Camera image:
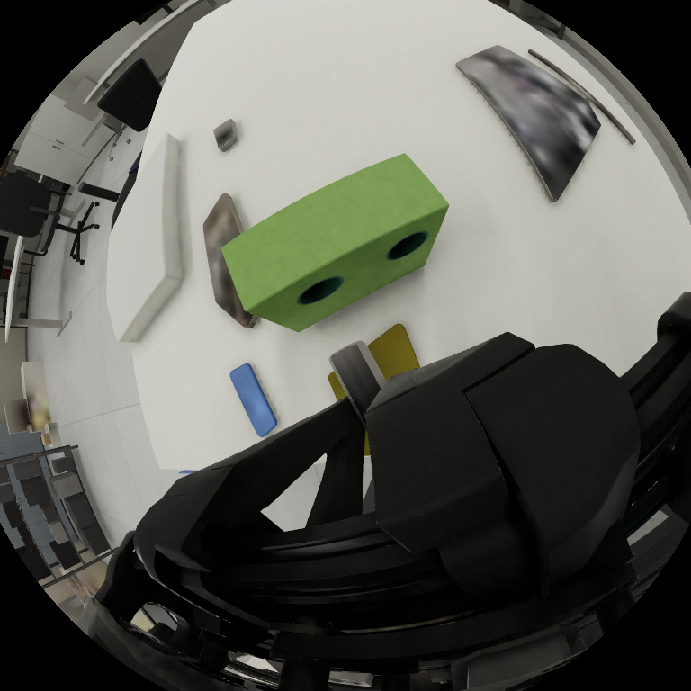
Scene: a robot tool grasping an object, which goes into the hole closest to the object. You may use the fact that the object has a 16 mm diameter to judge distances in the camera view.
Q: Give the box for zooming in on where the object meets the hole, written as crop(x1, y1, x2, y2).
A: crop(190, 220, 400, 430)
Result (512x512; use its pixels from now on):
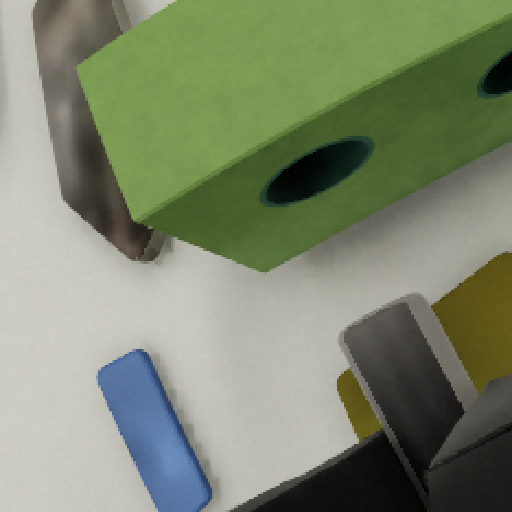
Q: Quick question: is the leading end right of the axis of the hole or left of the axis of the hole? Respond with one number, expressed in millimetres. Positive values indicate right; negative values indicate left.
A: -2.0
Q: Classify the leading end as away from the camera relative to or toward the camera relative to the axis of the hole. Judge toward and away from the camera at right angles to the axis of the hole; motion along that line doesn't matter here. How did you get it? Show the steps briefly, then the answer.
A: Leading end at (377, 311), hole at (317, 173)
Gap along the axis ≈ 29.3 mm
Pushed straight in, it lands at (298, 159)
Its miss has a component of 20.9 px toward the camera
Scale that way ≈ 1.96 px/mm
Offset = 20.9 / 1.96 = 10.7 mm
So: toward
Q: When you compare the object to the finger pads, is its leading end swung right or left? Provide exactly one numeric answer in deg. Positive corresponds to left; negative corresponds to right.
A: 1
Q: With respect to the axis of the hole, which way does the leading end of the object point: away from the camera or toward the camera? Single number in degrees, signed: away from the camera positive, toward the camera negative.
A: -2
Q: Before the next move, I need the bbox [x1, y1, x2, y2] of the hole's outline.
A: [265, 140, 368, 203]
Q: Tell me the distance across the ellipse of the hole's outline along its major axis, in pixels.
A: 115 px
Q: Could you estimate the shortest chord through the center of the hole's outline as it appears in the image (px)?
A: 39 px
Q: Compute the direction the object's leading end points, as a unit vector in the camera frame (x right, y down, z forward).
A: [-0.47, -0.88, 0.09]
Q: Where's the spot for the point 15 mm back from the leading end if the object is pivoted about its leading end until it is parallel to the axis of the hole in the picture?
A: (420, 394)
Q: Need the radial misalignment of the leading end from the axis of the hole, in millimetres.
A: 10.8 mm
